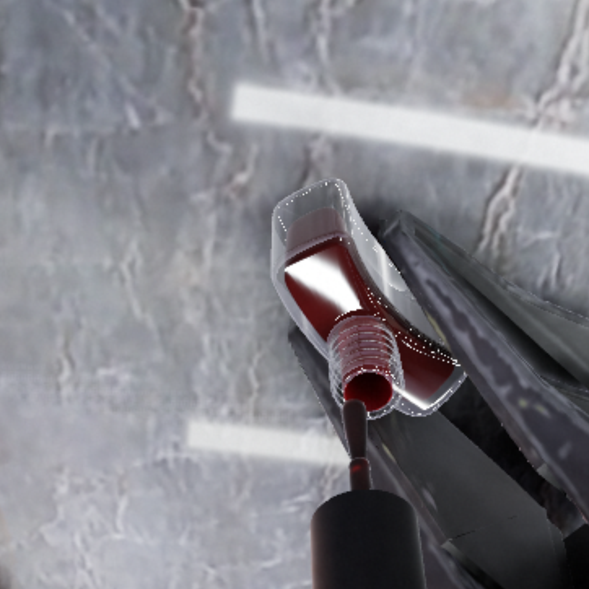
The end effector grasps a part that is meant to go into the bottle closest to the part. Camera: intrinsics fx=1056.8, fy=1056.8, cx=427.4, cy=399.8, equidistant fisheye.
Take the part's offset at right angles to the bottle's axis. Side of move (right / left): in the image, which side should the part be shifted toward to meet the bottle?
Right
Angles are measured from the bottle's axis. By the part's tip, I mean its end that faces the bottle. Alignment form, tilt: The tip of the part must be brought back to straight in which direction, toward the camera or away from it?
The tip must be brought back 6° away from the camera.
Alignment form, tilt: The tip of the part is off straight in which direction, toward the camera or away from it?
The tip is off straight by 6° toward the camera.
